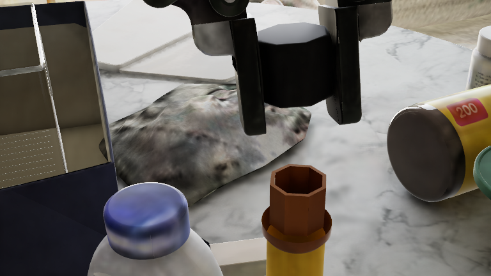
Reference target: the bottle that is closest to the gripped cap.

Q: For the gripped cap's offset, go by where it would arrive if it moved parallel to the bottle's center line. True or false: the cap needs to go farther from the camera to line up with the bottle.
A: True
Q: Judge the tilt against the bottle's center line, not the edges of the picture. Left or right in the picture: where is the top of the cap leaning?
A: Left
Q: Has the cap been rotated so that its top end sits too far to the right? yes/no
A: no
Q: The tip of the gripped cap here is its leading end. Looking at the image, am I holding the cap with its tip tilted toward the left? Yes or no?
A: No
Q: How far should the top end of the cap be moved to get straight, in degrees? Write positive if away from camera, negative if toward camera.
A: -4°
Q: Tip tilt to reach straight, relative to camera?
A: 4° away from the camera.
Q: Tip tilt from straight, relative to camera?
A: 4° toward the camera.
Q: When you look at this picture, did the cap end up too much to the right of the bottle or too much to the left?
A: left
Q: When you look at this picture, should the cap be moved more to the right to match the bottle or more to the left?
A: right
